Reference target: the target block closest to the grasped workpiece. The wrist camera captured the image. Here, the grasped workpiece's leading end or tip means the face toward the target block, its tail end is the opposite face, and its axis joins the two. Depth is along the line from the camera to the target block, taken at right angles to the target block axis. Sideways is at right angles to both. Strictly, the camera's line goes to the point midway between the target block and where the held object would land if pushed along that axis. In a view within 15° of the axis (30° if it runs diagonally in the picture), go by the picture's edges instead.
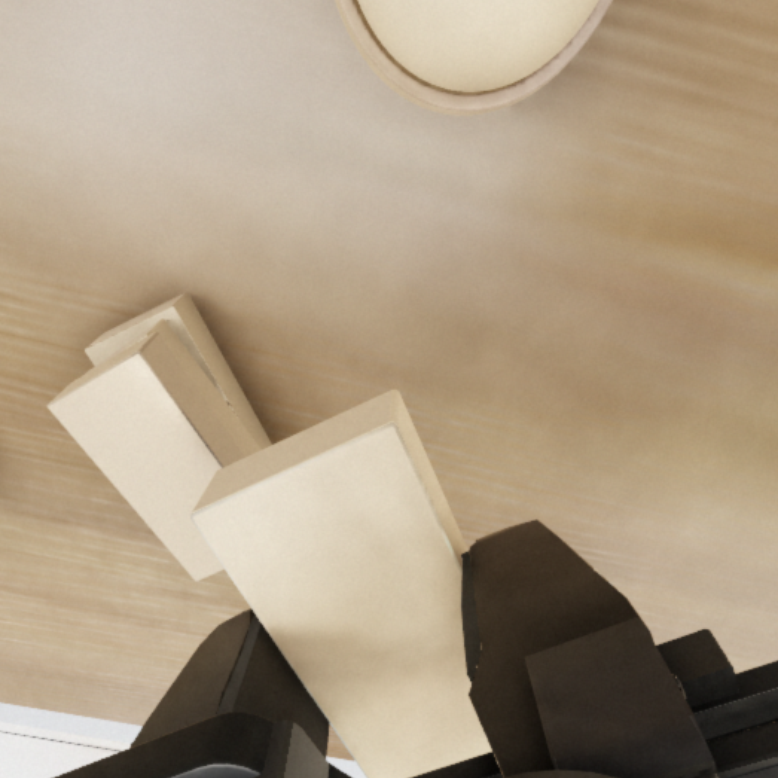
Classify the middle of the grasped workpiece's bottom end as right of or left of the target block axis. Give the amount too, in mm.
47.9 mm right
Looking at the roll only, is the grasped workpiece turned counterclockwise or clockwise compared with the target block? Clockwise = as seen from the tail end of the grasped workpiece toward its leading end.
clockwise
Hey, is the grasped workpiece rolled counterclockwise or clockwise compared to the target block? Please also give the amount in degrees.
2 degrees clockwise
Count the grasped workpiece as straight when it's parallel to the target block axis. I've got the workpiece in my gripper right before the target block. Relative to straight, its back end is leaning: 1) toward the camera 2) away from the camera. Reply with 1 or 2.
1
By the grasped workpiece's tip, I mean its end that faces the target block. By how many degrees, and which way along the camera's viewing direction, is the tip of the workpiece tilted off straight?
5° away from the camera
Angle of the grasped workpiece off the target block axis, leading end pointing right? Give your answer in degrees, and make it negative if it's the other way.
+2
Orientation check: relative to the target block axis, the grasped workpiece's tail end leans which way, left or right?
left
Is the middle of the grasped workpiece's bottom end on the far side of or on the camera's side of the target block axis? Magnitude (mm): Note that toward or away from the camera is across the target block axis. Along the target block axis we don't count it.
36.7 mm to the camera's side
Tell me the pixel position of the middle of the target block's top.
(170, 480)
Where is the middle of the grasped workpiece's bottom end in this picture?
(388, 593)
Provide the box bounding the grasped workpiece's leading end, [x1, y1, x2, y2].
[213, 386, 531, 738]
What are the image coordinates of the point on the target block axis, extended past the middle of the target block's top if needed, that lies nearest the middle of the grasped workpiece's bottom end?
(70, 655)
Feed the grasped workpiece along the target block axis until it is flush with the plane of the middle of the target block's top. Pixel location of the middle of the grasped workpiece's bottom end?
(394, 425)
